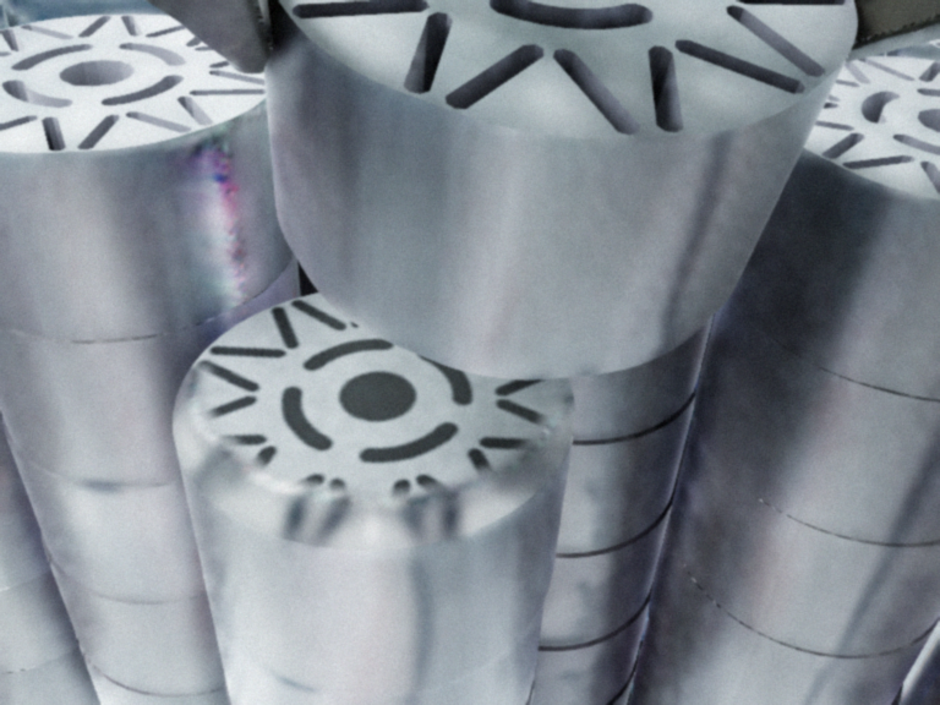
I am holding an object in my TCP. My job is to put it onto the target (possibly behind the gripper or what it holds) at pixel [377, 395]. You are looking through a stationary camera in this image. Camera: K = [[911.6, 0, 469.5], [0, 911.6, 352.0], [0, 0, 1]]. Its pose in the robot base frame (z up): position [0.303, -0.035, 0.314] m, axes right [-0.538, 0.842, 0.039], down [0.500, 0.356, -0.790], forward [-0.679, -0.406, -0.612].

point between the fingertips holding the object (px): [528, 34]
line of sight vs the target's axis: 49°
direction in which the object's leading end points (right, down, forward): [-0.10, 0.61, 0.78]
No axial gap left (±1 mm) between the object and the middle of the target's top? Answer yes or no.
no
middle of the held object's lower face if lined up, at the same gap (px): [371, 186]
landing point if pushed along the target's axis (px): [498, 398]
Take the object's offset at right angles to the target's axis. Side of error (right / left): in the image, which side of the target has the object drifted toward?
Right
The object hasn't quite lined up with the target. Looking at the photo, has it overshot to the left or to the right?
It has overshot to the right.
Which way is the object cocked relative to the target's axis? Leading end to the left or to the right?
left
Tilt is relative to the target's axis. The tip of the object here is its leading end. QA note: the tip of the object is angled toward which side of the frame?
Left
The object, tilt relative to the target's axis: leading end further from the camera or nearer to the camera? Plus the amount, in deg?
further, 14°
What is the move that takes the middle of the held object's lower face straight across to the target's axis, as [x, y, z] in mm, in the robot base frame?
[12.4, -19.1, 0.0]
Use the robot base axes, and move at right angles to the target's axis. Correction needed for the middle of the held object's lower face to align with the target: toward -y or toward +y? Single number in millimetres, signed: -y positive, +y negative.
19.1
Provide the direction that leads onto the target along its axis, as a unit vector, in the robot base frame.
[0.00, 0.00, -1.00]
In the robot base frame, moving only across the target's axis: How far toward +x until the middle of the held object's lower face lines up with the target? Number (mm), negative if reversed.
12.4
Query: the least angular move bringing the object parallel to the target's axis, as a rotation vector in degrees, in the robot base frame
[11, -10, 0]
